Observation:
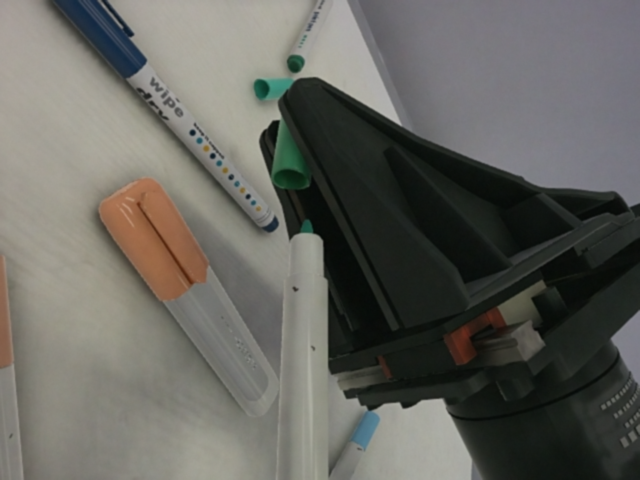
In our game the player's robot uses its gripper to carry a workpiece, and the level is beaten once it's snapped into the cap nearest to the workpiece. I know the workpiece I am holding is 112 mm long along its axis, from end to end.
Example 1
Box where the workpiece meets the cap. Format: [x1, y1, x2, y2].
[210, 140, 410, 340]
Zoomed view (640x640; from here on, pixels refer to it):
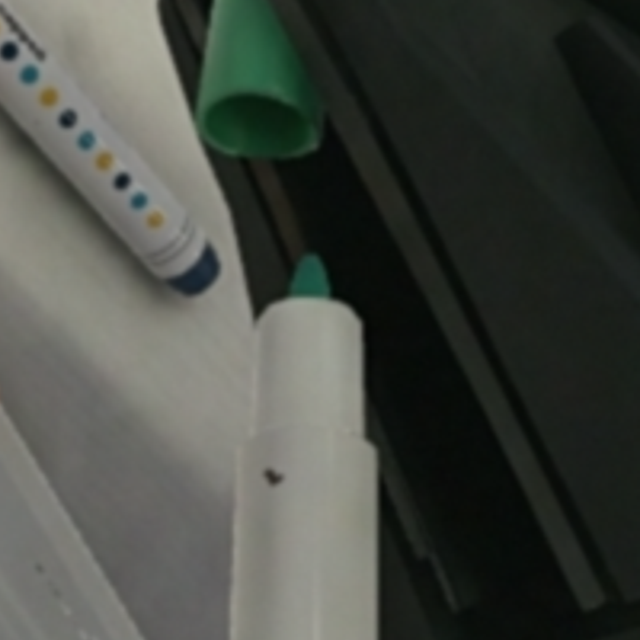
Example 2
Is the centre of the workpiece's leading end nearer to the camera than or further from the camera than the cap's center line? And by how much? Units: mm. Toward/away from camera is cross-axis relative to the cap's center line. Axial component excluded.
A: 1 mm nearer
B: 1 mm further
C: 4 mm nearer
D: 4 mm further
B
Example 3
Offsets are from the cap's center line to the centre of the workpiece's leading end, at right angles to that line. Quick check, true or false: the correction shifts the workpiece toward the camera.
True
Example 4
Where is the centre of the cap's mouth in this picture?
x=257, y=126
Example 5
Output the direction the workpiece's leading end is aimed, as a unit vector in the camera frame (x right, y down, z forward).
[0.00, -0.91, 0.41]
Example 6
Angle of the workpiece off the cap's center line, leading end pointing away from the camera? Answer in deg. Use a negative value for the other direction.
-3
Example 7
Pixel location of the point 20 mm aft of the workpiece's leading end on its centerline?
x=306, y=465
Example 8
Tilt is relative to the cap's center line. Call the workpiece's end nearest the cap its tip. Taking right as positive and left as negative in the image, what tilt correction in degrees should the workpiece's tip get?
5°
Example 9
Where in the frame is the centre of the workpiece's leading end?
x=310, y=255
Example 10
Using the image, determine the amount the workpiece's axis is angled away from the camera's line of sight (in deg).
63
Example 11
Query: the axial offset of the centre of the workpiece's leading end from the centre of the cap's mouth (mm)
12
